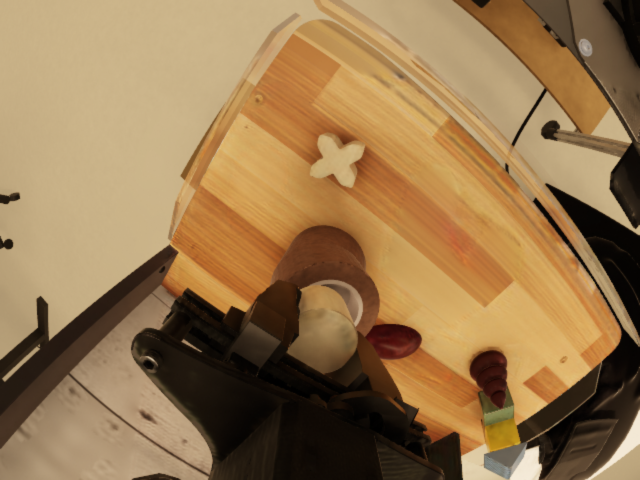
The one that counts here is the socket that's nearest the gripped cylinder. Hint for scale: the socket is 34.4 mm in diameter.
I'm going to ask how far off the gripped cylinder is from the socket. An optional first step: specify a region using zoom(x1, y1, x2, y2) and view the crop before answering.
zoom(200, 200, 410, 410)
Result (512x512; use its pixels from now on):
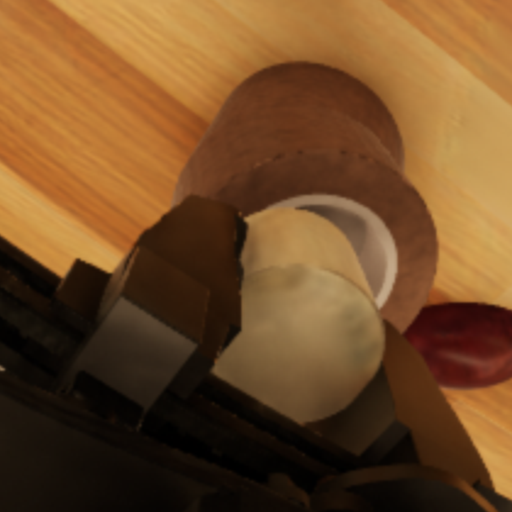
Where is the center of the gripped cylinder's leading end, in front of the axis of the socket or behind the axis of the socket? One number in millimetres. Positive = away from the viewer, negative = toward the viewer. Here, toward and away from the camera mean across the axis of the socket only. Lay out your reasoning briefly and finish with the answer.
Leading end at (283, 278), socket at (310, 275)
Gap along the axis ≈ 16.0 mm
Pushed straight in, it lands at (271, 238)
Its miss has a component of 47.4 px toward the viewer
Scale that way ≈ 3.97 px/mm
Offset = 47.4 / 3.97 = 11.9 mm
Answer: -11.9
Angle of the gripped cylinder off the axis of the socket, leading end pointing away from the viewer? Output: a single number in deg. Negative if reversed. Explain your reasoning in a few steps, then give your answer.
Leading end at (283, 278)
20 mm back along its center line: (290, 322)
If it were straight, that would be at (301, 339)
The difference has a component of 17.7 px toward the viewer
At about 4.7 px/mm, that's 17.7 / 4.7 = 3.8 mm
Its rear end leans asin(3.8 / 20) = 11° that way, so its leading end points away from the viewer
Answer: 11
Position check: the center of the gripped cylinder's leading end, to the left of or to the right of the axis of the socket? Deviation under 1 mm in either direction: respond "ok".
Left
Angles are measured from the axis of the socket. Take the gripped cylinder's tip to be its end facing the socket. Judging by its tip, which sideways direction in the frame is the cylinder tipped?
Right
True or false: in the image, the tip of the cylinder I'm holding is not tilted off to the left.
True
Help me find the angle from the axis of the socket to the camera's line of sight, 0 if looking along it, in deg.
33
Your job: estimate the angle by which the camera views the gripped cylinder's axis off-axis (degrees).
22
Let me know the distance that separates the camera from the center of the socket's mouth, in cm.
16.8 cm
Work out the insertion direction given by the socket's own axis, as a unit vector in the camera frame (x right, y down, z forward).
[-0.17, -0.31, 0.94]
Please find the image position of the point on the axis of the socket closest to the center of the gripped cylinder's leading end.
(325, 316)
